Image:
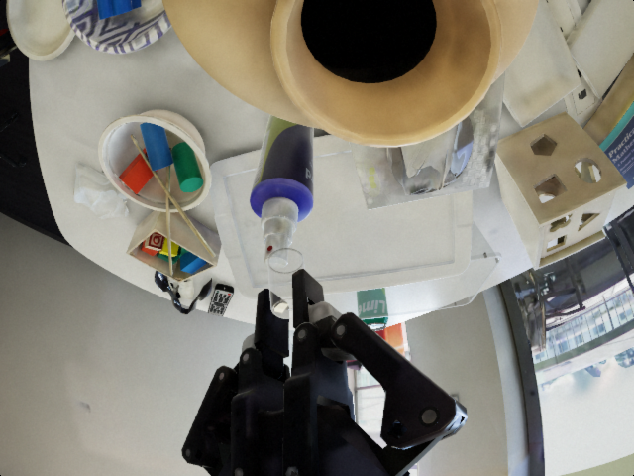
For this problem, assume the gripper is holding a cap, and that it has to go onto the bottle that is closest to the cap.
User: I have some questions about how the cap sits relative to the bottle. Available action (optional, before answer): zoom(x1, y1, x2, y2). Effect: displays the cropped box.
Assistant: zoom(230, 240, 350, 360)
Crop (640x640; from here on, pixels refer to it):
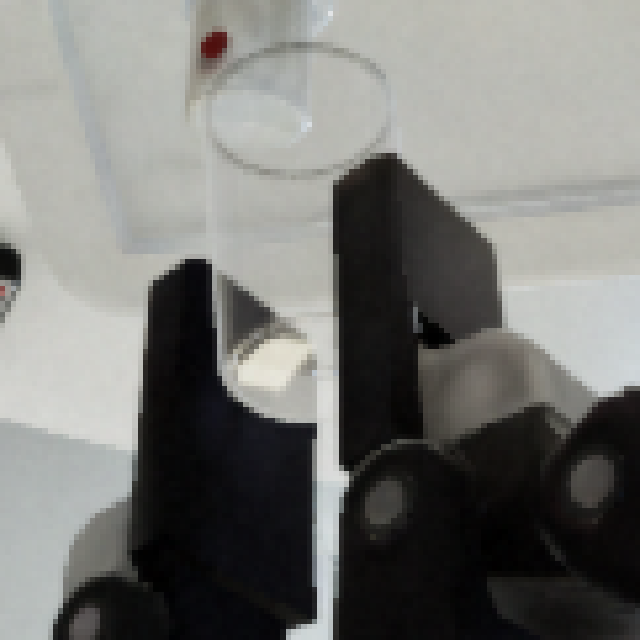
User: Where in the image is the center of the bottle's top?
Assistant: (246, 123)
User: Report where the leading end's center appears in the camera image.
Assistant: (299, 112)
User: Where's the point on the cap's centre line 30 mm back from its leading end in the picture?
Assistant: (318, 319)
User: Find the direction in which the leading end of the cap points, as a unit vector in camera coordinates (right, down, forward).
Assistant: [-0.14, -0.66, 0.74]
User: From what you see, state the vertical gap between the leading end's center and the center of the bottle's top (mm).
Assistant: 4.5 mm
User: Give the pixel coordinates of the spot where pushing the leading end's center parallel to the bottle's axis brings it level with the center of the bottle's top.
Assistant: (301, 80)
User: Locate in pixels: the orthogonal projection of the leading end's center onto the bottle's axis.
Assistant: (243, 154)
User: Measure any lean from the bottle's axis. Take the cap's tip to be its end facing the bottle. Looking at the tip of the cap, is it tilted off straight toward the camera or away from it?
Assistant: Away
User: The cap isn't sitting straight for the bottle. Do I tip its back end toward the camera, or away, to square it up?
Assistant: Away
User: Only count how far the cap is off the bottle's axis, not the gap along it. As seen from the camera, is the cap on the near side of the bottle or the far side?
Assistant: near
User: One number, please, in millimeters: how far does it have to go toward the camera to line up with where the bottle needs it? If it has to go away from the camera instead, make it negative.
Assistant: -11.3 mm
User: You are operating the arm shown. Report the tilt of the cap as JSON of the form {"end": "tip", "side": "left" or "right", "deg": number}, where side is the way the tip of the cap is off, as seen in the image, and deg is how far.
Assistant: {"end": "tip", "side": "left", "deg": 6}
